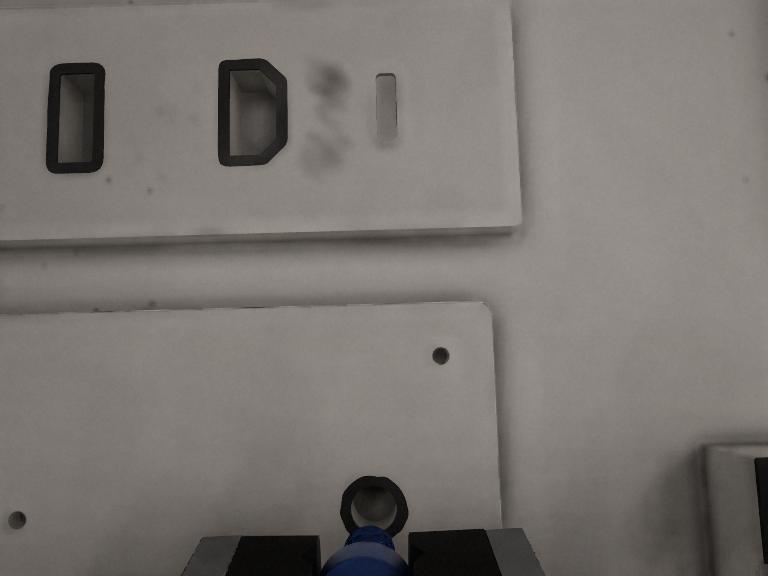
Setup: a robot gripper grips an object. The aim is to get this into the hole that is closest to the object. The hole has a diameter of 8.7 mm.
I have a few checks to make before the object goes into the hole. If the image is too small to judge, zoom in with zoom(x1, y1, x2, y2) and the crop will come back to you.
zoom(290, 436, 430, 576)
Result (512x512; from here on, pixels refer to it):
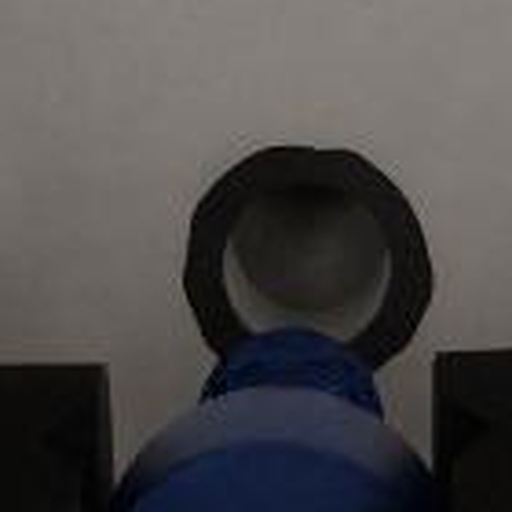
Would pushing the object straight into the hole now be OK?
No. Shift the object 2.2 mm toward the top of the picture. Then push it straight in.
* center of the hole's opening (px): [306, 268]
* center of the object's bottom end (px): [290, 421]
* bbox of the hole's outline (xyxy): [222, 181, 391, 356]
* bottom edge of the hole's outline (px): [306, 357]
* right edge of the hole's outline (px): [391, 269]
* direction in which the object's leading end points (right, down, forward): [0.00, 0.14, 0.99]
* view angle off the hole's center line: 12°
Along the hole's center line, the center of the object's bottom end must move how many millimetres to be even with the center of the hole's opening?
Hard to tell from nearly end-on: roughly 11 to 25 mm. A side view would settle it.
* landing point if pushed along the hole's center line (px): [301, 311]
